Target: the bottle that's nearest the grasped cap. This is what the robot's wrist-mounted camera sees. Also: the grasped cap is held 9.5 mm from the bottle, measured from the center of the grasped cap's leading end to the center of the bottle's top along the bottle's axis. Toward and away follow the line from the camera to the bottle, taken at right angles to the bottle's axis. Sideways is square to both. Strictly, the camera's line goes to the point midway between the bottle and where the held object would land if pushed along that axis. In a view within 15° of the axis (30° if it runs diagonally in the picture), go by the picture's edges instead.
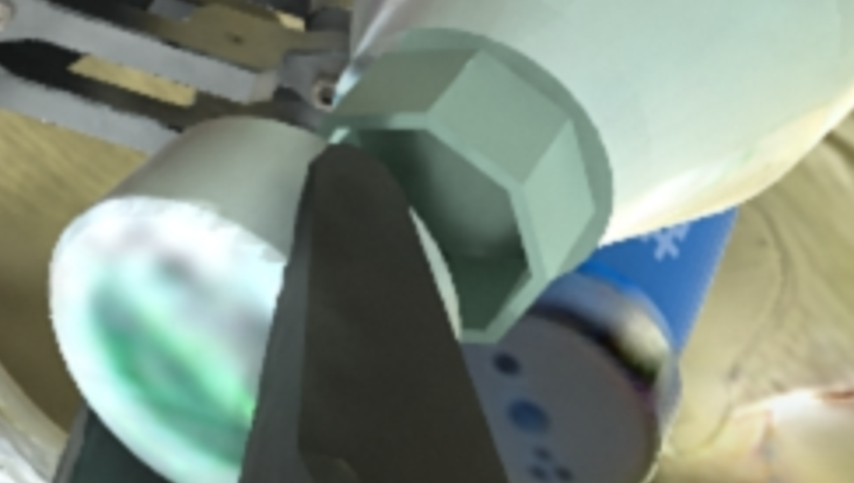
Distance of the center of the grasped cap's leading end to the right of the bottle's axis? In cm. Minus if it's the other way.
-0.6
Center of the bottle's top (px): x=412, y=232
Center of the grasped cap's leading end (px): x=297, y=272
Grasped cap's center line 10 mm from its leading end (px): x=233, y=340
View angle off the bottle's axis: 44.3°
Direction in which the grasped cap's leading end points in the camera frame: [0.48, -0.48, 0.73]
